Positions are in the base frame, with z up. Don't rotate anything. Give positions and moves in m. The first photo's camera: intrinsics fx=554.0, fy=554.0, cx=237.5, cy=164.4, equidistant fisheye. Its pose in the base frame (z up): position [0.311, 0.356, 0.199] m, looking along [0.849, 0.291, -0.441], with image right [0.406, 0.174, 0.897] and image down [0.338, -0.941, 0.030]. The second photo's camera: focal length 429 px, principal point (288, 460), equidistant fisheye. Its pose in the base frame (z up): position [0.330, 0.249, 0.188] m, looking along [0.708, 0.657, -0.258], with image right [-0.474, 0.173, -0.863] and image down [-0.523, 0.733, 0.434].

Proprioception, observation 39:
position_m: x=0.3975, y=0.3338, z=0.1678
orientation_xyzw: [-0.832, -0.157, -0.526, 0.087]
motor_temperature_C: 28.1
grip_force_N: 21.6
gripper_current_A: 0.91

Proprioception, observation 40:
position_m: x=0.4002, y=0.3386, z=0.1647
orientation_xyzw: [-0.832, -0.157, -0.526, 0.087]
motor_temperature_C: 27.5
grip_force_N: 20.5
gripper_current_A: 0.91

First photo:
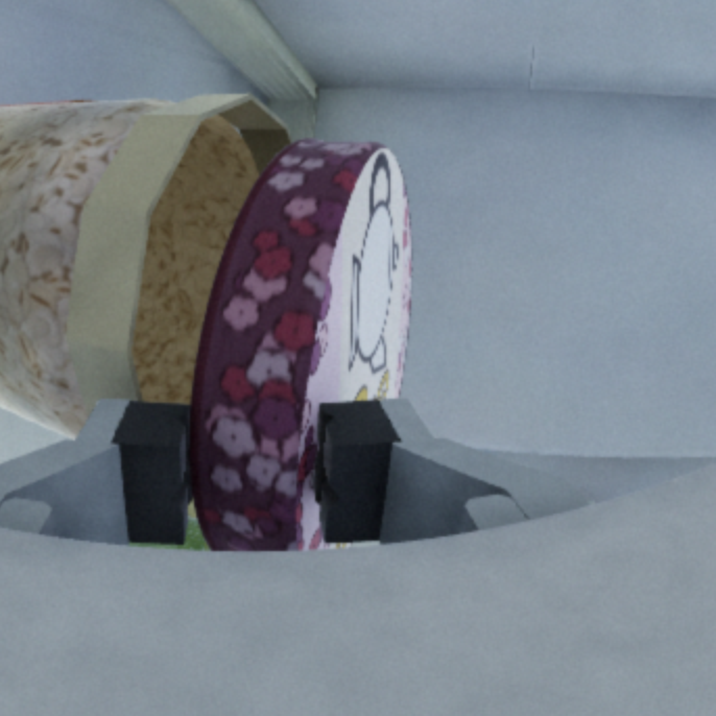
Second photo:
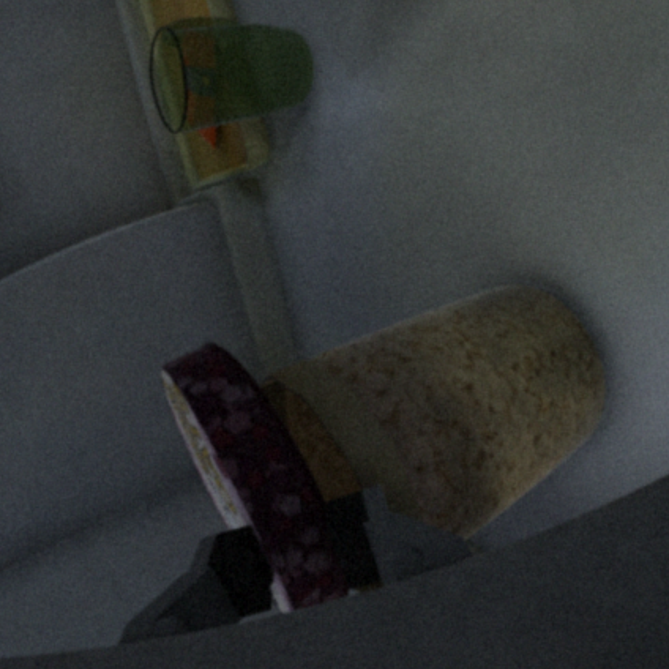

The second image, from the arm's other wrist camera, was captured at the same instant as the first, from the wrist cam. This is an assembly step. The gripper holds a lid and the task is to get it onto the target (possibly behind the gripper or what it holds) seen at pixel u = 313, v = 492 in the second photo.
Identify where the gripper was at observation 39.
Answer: x=0.3975, y=0.3338, z=0.1678

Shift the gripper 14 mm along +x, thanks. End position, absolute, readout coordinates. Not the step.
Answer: x=0.4142, y=0.3386, z=0.1647
